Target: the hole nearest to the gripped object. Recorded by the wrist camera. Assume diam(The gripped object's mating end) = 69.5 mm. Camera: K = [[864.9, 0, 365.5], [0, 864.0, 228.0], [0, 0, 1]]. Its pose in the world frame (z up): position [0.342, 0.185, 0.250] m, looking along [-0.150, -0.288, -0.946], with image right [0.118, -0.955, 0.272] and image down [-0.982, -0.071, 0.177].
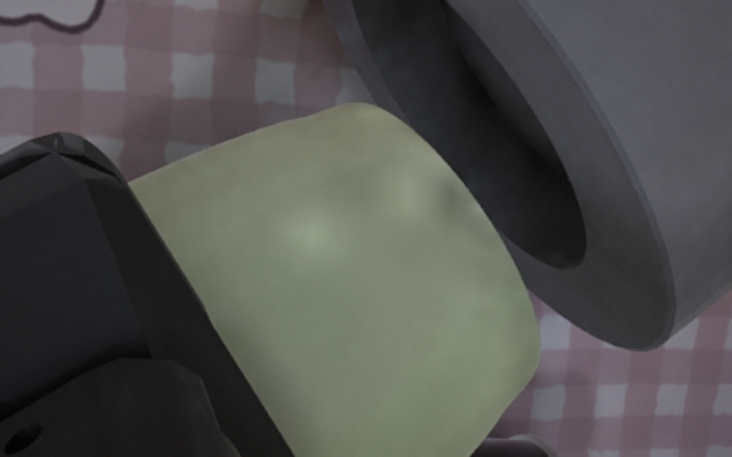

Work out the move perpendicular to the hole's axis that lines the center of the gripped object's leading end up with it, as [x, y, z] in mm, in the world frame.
[10.7, 9.2, -8.6]

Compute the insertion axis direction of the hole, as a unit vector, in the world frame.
[0.65, -0.76, 0.00]

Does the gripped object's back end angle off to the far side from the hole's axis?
No

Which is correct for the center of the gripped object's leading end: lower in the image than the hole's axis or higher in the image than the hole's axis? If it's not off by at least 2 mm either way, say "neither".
Lower

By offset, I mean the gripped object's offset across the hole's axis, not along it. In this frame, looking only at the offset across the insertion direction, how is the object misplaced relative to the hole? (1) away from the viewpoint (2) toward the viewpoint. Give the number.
2

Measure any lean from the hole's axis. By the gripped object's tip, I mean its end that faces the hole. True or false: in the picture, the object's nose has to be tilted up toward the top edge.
True

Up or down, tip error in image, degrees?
Down 3°

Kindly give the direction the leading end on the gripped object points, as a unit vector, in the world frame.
[0.58, -0.81, -0.11]
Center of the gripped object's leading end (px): (436, 240)
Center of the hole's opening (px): (459, 119)
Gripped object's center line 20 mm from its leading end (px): (349, 298)
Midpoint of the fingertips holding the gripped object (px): (86, 450)
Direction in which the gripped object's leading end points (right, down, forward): [0.81, -0.53, 0.25]
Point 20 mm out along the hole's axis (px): (377, 179)
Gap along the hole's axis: 18.3 mm
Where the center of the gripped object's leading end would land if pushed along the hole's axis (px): (513, 183)
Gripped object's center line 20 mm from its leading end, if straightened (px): (351, 303)
